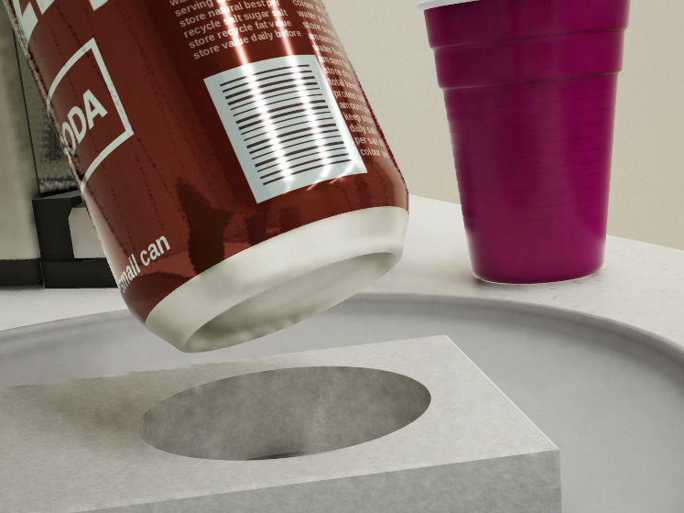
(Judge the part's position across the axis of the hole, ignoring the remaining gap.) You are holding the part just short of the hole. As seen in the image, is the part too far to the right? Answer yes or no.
Yes
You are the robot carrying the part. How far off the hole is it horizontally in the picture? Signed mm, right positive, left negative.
+3.5 mm
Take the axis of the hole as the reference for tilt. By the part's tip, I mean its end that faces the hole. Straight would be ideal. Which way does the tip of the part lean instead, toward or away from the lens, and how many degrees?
Toward the lens, 23°
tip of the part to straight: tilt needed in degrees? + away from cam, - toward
+23°
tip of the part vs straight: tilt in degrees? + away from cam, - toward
-23°
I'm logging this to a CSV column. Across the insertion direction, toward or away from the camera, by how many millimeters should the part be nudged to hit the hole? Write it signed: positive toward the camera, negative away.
-7.3
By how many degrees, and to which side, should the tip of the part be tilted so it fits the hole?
17° to the left
